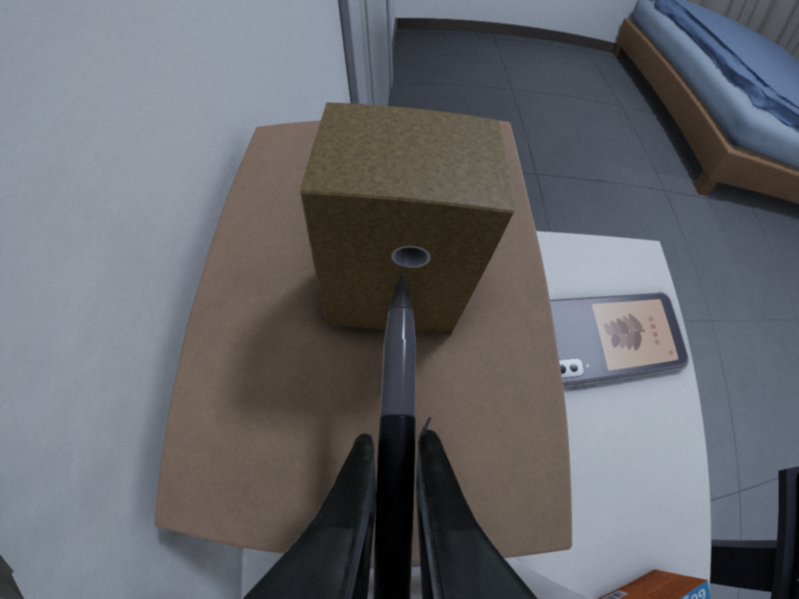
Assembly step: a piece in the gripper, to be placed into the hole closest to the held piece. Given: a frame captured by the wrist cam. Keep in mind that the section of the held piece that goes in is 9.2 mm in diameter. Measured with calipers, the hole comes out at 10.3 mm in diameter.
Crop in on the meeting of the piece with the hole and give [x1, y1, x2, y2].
[340, 230, 500, 390]
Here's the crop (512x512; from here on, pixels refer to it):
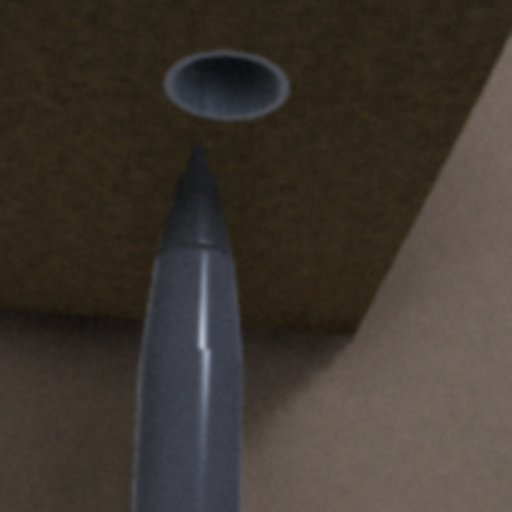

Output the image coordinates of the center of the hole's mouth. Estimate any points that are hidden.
(226, 86)

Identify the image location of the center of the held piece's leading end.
(198, 145)

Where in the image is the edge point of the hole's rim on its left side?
(172, 84)

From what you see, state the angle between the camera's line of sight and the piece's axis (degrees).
62°

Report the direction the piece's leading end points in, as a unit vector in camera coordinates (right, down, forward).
[0.03, -0.91, 0.42]

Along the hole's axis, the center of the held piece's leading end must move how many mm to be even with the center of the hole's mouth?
4.3 mm

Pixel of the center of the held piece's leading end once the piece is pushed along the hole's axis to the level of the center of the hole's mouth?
(200, 108)

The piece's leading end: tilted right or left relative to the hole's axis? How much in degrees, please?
left, 1°

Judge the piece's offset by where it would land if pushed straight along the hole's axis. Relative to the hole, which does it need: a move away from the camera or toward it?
toward

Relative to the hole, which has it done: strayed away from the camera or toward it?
away
